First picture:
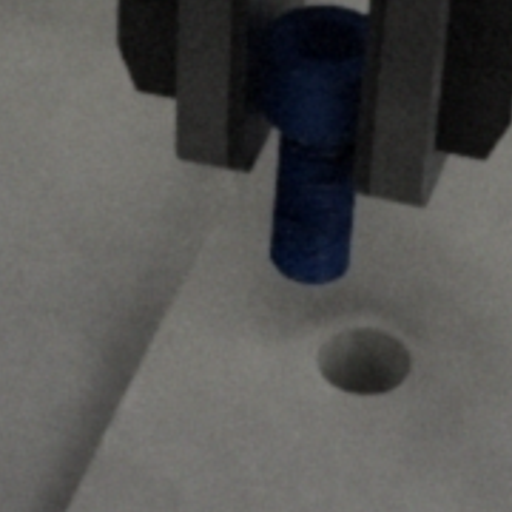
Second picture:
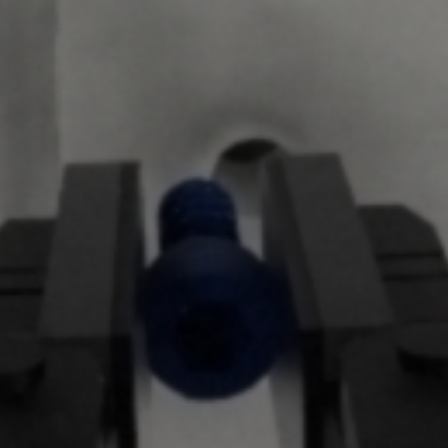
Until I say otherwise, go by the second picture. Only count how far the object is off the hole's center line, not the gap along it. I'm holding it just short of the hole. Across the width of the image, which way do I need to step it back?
To the right.

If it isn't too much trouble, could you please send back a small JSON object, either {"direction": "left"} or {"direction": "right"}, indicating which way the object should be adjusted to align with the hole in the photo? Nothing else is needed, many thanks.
{"direction": "right"}

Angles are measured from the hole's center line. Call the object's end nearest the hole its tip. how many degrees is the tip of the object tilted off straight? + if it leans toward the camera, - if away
-5°

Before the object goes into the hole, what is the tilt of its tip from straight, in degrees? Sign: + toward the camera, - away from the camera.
-5°

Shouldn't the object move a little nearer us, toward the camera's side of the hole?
No
